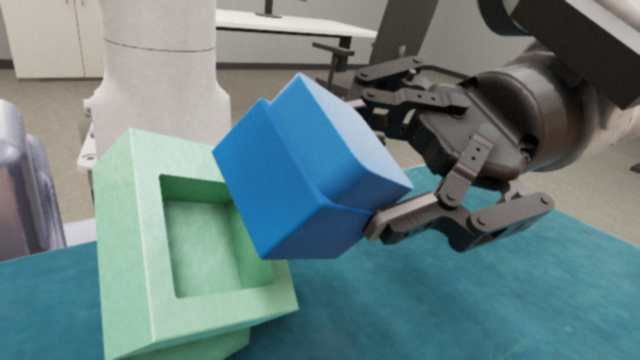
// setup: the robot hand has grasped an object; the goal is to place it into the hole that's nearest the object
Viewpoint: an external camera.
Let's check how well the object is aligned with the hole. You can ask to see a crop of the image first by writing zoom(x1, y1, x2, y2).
zoom(120, 30, 450, 360)
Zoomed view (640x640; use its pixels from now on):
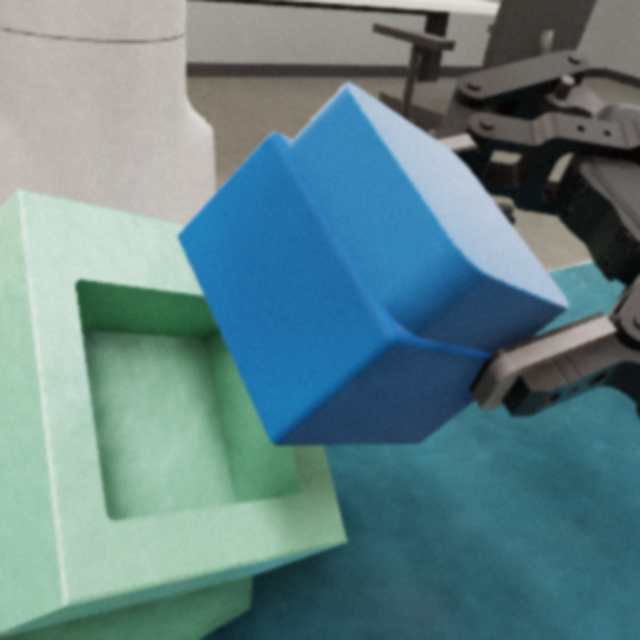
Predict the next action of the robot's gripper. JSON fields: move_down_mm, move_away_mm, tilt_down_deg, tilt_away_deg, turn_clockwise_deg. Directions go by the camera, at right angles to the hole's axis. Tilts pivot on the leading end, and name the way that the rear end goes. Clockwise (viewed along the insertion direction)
{"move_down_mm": -3.9, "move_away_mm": -7.6, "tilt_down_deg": 11, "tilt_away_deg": -12, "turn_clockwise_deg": 0}
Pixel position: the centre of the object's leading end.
[305, 344]
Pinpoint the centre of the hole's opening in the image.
[195, 393]
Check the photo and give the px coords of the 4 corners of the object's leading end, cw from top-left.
[174, 232], [328, 277], [422, 444], [271, 446]
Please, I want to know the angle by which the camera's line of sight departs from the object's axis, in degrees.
63°
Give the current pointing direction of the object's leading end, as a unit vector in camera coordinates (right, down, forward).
[-0.70, 0.63, 0.34]
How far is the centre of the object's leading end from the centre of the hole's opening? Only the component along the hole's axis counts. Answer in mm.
39.3 mm
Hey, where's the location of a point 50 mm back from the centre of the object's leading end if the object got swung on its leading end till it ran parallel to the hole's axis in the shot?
[445, 264]
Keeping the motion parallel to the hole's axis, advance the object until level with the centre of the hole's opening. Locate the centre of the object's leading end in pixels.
[219, 394]
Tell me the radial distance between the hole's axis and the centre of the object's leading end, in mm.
8.5 mm
